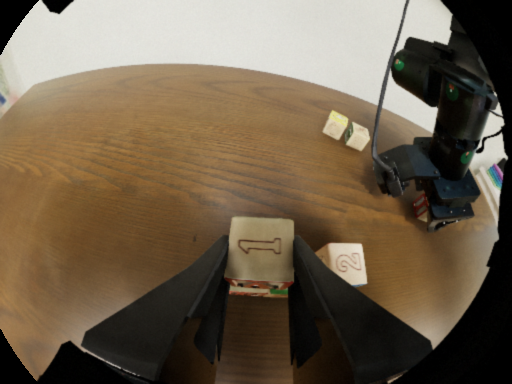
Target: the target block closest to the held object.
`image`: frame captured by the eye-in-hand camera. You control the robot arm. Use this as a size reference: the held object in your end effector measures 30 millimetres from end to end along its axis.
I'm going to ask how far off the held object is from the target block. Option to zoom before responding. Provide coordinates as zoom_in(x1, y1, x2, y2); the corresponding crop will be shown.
zoom_in(210, 210, 320, 320)
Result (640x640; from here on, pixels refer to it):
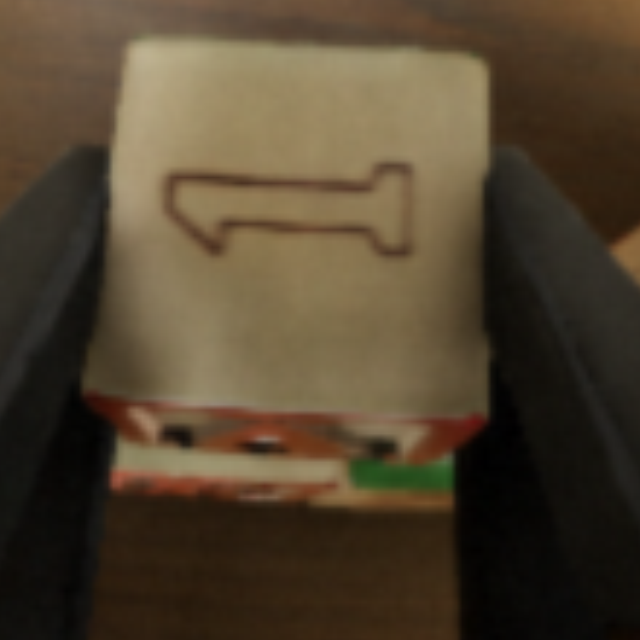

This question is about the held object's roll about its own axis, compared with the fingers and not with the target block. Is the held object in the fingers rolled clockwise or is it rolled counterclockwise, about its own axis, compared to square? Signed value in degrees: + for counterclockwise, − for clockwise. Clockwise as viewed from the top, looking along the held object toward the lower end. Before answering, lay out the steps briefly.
Across its lower end, its midline runs from [144, 298] to [439, 316]
Square in the fingers, that would run from [143, 302] to [439, 312]
So it's rolled about 2° clockwise
Answer: -2

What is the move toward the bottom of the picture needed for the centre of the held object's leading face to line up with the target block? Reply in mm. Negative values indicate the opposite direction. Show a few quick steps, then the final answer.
Lower end at [291, 309], target block at [227, 360]
Gap along the axis ≈ 30.7 mm
Pushed straight on, it lands at [246, 364]
Its miss has a component of 2.6 px toward the bottom of the picture
Scale that way ≈ 7.79 px/mm
Offset = 2.6 / 7.79 = 0.3 mm
Answer: -0.3

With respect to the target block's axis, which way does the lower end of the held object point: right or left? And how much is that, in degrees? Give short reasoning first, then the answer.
Lower end at [291, 309]
30 mm back along its center line: [297, 218]
If it were straight, that would be at [363, 220]
The difference has a component of 64.9 px left
At about 13.0 px/mm, that's 64.9 / 13.0 = 5.0 mm
Its top leans asin(5.0 / 30) = 10° that way, so its lower end points right
Answer: 10° right

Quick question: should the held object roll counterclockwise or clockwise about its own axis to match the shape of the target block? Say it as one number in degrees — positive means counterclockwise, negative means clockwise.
2

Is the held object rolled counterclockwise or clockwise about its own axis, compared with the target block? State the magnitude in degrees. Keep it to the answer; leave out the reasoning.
2° clockwise

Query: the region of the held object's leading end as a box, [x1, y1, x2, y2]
[128, 159, 441, 464]

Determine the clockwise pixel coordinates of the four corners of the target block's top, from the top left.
[119, 233], [345, 253], [340, 487], [99, 471]

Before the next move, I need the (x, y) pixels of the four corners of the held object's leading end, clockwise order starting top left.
[160, 159], [441, 176], [434, 464], [128, 445]

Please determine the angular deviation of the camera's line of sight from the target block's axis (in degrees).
13

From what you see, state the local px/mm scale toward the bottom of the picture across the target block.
7.8

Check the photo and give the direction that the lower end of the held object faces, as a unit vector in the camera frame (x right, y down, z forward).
[0.00, 0.55, 0.83]

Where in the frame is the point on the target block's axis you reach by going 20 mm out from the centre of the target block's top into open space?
[252, 327]

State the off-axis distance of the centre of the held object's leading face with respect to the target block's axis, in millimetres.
2.3
